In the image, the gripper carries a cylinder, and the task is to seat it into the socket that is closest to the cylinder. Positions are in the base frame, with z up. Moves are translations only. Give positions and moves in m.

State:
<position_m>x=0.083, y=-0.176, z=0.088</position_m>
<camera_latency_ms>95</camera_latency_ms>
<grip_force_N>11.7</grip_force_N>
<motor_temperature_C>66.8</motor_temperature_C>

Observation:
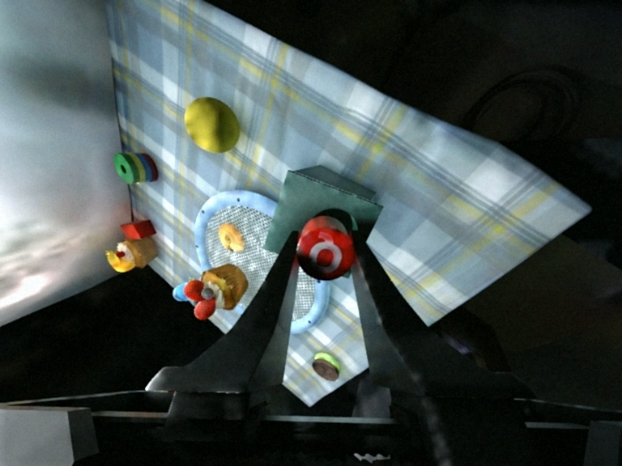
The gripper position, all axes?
x=0.083, y=-0.176, z=0.088

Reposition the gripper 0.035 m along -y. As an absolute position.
x=0.083, y=-0.211, z=0.088
